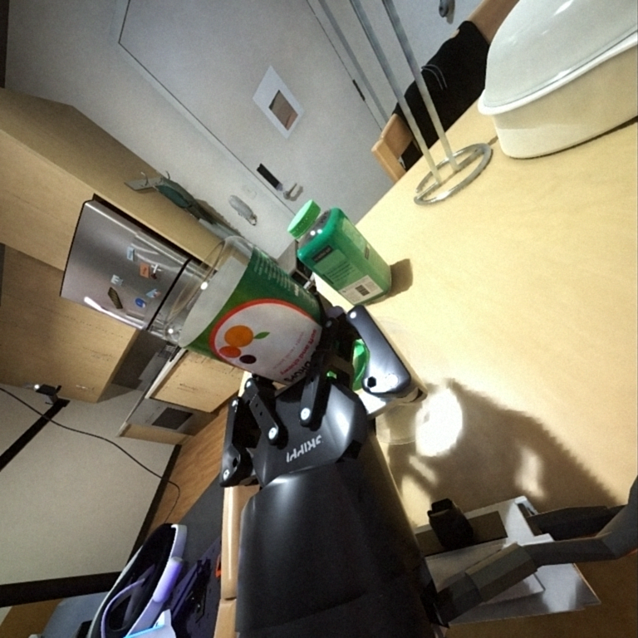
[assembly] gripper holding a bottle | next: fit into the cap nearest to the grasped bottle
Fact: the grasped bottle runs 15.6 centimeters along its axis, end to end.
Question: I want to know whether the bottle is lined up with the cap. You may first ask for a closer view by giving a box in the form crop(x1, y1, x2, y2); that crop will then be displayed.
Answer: crop(150, 250, 400, 500)
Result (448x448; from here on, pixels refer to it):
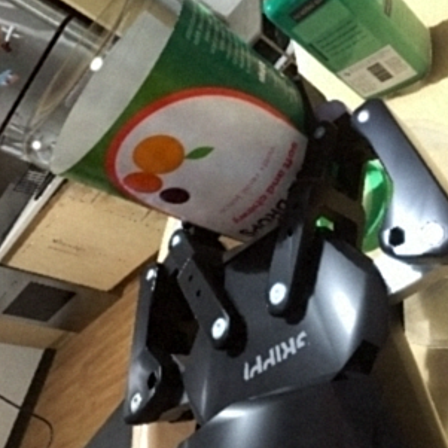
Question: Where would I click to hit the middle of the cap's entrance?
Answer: (349, 200)
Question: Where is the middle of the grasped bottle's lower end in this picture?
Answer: (336, 203)
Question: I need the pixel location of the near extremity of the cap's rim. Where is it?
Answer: (379, 216)
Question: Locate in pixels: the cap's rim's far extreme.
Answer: (326, 187)
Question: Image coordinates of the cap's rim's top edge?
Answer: (370, 162)
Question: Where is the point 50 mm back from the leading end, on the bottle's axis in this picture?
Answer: (283, 172)
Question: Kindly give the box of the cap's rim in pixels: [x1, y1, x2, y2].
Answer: [319, 161, 385, 243]
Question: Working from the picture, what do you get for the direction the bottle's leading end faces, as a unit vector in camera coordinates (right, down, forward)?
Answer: [0.64, 0.48, 0.61]
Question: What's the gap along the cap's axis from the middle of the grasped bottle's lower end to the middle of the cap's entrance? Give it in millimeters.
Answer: 11 mm
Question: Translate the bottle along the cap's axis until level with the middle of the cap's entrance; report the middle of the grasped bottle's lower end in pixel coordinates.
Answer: (348, 210)
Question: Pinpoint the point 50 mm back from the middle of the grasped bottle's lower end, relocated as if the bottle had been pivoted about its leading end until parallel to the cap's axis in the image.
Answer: (276, 169)
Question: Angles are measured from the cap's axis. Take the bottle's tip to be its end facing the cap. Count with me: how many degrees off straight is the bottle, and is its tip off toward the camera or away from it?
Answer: 8 degrees, away from the camera.
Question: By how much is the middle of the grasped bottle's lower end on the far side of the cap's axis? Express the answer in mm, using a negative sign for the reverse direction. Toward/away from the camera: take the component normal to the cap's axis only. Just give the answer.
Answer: -4
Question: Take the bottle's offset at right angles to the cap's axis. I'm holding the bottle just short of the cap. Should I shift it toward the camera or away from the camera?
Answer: I should shift it away from the camera.
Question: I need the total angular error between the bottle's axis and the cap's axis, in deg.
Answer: 8°
